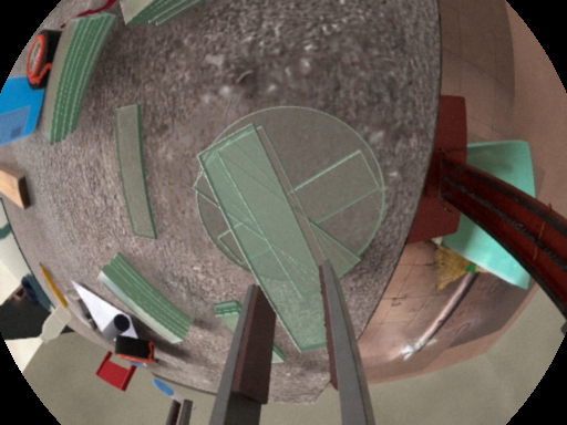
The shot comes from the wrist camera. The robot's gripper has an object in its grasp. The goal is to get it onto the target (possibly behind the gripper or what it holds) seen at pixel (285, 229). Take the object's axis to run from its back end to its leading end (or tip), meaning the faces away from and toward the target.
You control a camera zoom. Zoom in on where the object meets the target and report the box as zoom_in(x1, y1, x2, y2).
zoom_in(80, 75, 430, 425)
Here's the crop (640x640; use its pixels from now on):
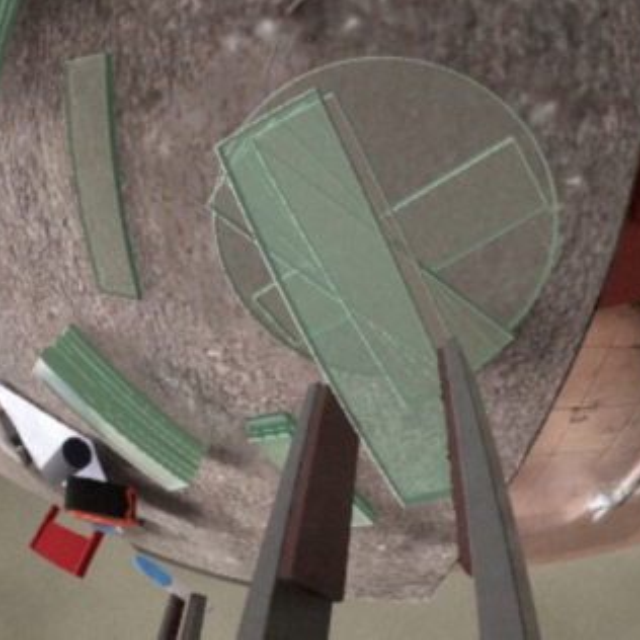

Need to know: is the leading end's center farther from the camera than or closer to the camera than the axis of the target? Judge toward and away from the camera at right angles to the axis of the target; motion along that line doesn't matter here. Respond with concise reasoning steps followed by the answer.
Leading end at [368, 335], target at [375, 281]
Gap along the axis ≈ 32.2 mm
Pushed straight on, it lands at [376, 275]
Its miss has a component of 6.3 px closer to the camera
Scale that way ≈ 2.63 px/mm
Offset = 6.3 / 2.63 = 2.4 mm
Answer: Closer

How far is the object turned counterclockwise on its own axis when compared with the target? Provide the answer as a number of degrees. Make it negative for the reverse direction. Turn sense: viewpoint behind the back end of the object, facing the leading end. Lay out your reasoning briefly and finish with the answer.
Across its leading end, its midline runs from [319, 352] to [422, 316]
Matched to the target, that would run from [319, 351] to [422, 316]
So it's rolled about 0°
Answer: 0

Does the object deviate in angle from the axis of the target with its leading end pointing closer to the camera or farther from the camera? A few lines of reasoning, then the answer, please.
If it were straight, the object would be seen about 38° from end-on
It's seen about 27° from end-on
Its back end leans 38 - 27 = 11° closer to the camera, so its leading end points farther from the camera
Answer: Farther

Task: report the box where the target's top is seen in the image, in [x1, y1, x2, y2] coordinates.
[246, 92, 473, 406]

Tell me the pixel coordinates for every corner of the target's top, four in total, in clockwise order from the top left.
[246, 138], [331, 92], [473, 386], [405, 406]

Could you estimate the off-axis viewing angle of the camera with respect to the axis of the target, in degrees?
30

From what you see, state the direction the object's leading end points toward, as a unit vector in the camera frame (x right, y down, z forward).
[0.15, -0.22, 0.96]

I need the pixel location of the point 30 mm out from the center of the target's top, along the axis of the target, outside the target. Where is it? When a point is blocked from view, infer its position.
[368, 337]

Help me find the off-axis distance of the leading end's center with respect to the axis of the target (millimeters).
2.4
